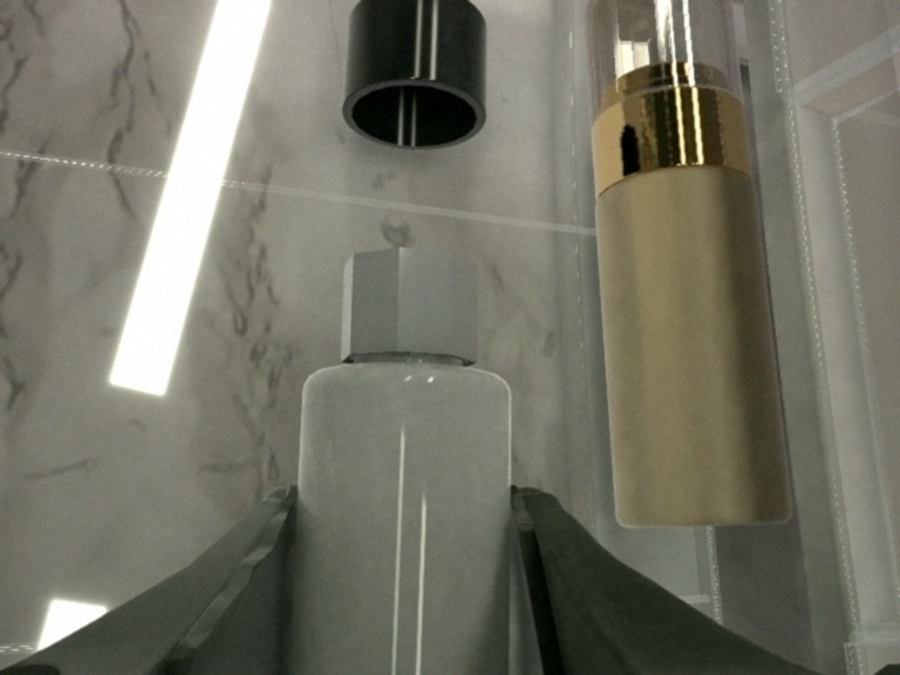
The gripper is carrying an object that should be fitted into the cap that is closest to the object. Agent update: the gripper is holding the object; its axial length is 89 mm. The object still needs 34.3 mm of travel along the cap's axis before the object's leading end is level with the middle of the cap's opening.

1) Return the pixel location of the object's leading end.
(410, 265)
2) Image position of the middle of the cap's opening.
(414, 117)
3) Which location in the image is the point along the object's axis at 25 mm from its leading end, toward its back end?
(406, 412)
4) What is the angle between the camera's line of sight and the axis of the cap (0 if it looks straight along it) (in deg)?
62
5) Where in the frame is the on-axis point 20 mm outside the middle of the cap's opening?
(410, 214)
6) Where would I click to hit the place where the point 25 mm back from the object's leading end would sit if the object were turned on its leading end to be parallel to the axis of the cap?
(405, 411)
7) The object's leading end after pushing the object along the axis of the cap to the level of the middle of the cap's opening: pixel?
(417, 82)
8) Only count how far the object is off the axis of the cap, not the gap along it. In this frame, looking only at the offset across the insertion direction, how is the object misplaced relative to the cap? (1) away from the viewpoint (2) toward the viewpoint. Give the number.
2
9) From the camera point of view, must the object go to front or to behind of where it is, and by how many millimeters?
To behind, 12.8 mm
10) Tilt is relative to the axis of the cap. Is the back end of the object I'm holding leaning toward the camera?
No.
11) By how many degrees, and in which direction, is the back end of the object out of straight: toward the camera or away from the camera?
4°, away from the camera
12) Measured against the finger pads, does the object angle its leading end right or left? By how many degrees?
2° right
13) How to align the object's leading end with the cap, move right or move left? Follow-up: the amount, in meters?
0.0003 m left
